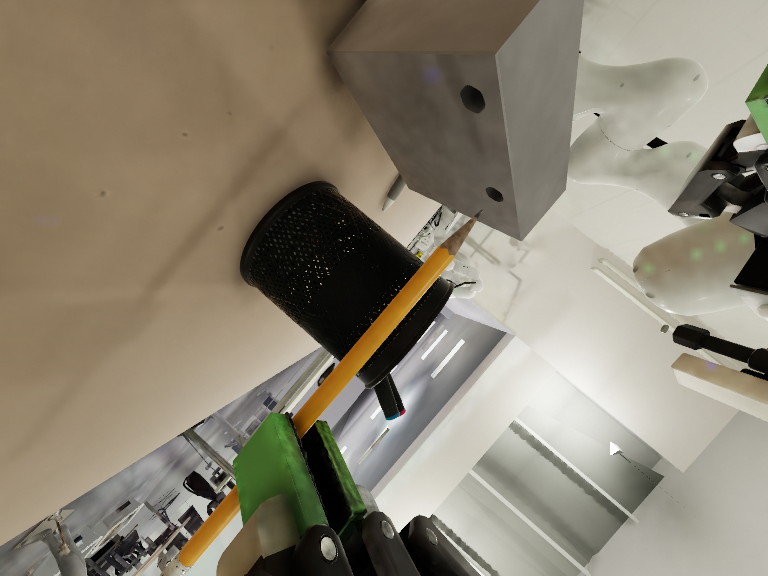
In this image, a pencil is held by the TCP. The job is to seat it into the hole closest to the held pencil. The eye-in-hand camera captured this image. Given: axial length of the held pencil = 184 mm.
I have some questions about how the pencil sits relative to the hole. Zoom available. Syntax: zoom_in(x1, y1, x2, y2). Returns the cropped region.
zoom_in(400, 170, 530, 300)
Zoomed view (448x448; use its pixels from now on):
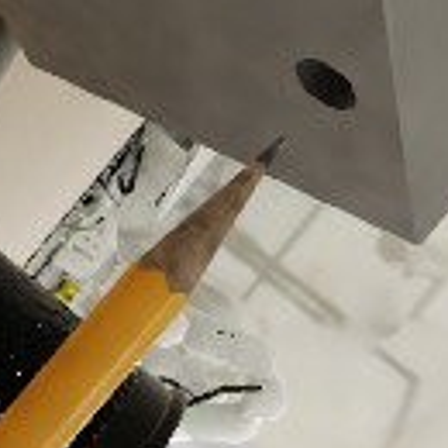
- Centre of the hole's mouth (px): (325, 84)
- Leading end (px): (283, 137)
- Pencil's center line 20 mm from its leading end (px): (158, 284)
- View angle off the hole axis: 64°
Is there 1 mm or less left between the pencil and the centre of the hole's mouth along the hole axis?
No
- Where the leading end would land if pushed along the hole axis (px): (335, 76)
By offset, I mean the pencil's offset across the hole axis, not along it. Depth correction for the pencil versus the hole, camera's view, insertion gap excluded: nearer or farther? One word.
farther
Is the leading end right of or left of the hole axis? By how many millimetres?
0.2 mm right
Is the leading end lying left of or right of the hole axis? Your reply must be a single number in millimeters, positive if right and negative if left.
+0.2
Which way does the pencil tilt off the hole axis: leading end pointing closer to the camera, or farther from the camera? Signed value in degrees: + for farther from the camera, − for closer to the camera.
0
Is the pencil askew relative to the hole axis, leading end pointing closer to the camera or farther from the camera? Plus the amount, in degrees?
0°
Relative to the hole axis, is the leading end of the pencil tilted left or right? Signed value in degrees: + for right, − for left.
0
